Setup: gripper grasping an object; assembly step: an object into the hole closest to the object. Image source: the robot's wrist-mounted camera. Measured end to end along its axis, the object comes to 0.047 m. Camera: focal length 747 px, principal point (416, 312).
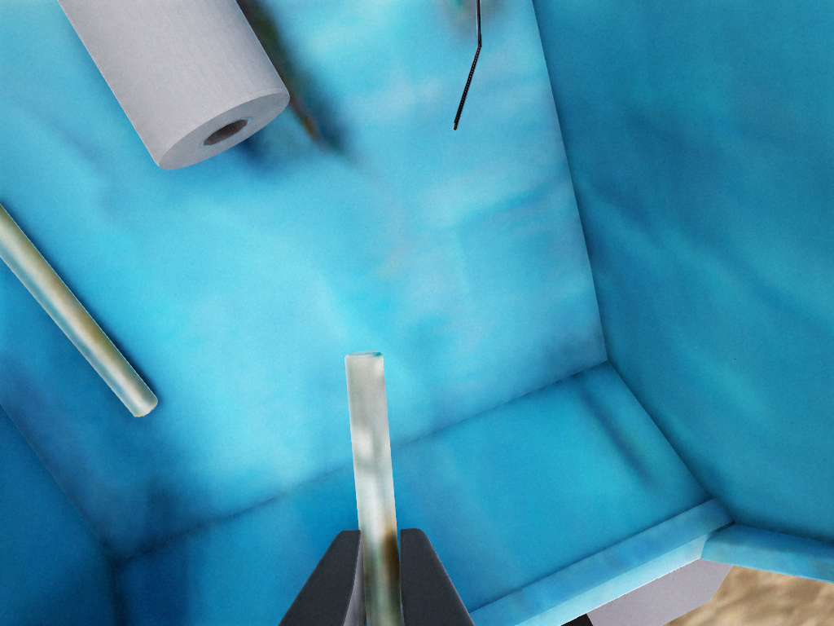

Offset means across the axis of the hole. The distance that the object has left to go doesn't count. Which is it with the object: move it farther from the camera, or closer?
Move it closer to the camera, 4.9 mm.

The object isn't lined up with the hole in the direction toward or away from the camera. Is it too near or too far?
Too far

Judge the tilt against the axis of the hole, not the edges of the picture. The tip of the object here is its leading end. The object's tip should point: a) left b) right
a

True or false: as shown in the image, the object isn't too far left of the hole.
True

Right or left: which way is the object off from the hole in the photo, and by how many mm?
Right, 0.8 mm

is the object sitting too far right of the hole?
yes
